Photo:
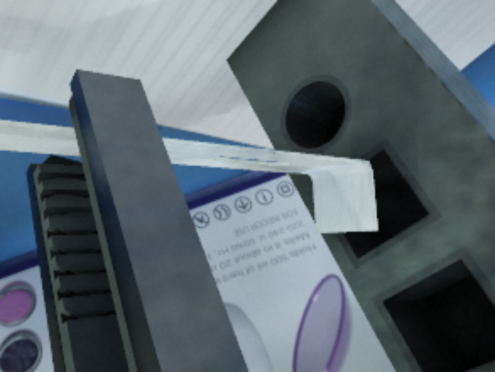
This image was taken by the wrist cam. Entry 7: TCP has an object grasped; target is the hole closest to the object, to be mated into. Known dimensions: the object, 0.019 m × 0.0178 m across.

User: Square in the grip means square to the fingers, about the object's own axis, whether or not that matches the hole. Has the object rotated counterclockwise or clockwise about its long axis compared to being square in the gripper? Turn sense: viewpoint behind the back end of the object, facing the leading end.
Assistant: Clockwise

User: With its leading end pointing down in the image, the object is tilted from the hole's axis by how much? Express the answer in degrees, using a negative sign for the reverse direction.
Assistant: -5

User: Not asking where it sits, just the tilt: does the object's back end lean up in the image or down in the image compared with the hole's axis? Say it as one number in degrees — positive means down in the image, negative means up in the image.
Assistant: 5

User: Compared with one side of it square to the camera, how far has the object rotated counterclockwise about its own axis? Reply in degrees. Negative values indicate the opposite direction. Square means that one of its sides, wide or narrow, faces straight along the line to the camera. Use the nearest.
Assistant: 8

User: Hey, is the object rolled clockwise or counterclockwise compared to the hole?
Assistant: Clockwise

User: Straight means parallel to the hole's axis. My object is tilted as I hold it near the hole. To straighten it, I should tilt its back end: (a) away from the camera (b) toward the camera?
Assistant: b

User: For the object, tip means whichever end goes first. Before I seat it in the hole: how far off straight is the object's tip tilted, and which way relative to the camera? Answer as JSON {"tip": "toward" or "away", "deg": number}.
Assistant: {"tip": "toward", "deg": 6}

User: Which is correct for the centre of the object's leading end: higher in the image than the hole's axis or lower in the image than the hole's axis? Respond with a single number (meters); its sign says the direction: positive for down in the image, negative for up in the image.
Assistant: 0.0000
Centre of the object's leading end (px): [343, 198]
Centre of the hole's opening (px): [370, 204]
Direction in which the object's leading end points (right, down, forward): [0.86, 0.05, 0.52]
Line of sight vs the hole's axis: 29 degrees
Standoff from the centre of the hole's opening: 0.0128 m
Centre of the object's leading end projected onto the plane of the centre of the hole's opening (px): [368, 203]
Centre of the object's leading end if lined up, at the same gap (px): [346, 199]
